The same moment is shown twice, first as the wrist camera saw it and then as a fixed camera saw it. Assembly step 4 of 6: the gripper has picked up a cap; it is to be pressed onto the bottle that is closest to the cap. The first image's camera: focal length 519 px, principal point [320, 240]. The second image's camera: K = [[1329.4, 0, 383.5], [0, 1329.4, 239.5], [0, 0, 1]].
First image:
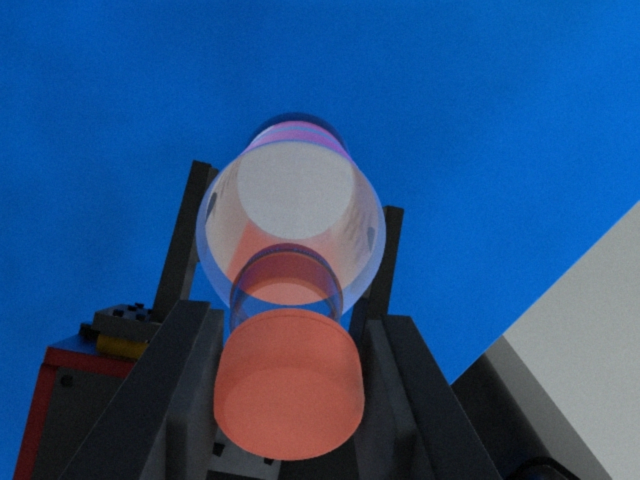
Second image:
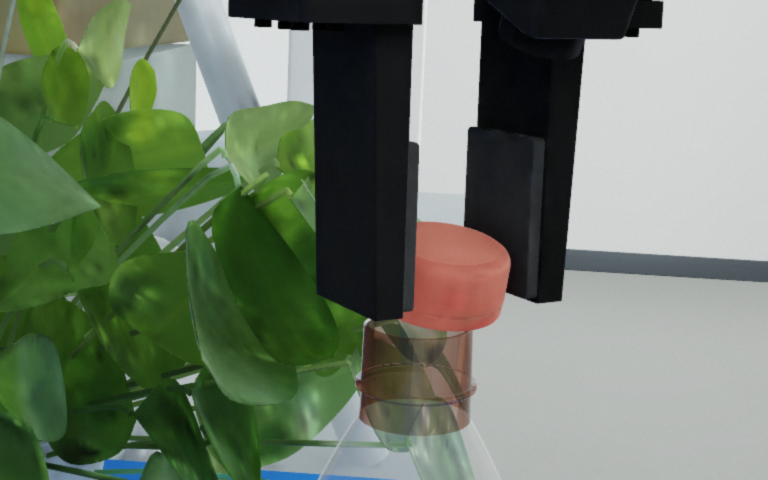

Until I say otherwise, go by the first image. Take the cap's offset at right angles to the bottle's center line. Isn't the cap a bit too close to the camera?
No
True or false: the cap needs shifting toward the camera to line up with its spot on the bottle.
True
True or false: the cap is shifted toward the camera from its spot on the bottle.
False
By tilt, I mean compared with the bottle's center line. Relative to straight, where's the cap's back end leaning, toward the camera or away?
It's leaning away from the camera.
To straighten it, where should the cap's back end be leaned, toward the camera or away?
It should be leaned toward the camera.
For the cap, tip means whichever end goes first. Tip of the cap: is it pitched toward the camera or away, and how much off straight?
Toward, 11°
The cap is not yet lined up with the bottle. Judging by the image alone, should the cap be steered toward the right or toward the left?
Toward the left
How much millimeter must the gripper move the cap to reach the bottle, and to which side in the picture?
1.7 mm to the left
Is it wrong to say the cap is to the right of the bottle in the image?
No
